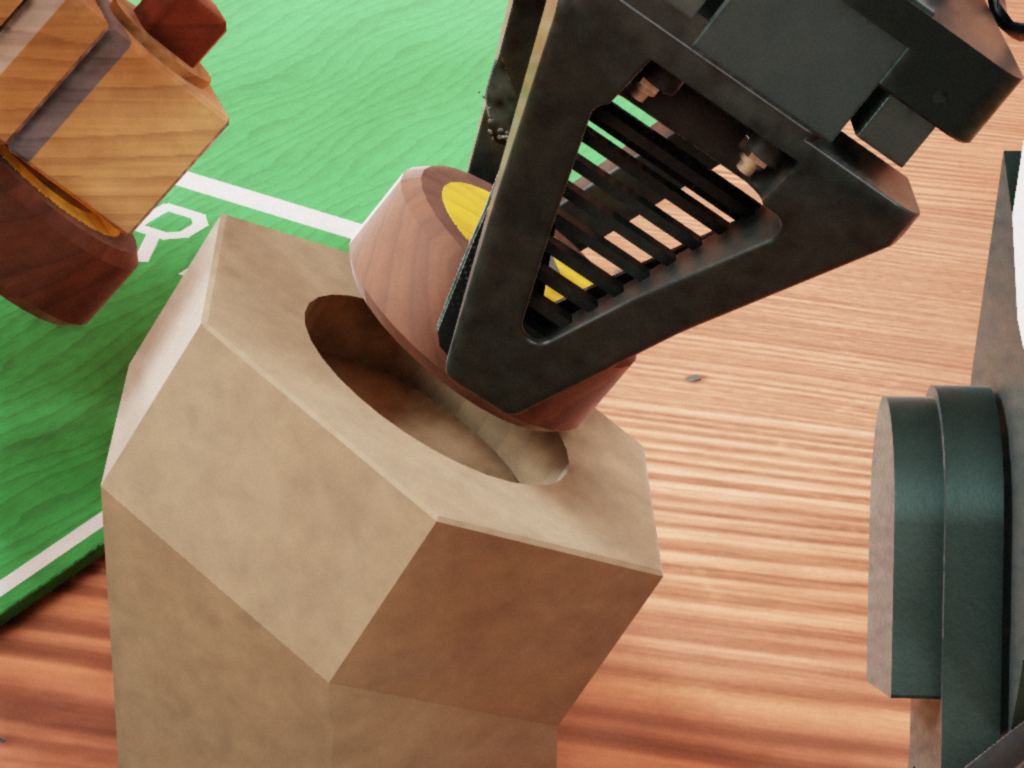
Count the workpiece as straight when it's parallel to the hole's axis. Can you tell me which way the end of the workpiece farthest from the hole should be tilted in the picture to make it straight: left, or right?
Left

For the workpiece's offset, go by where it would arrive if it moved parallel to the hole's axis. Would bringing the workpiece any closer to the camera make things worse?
No
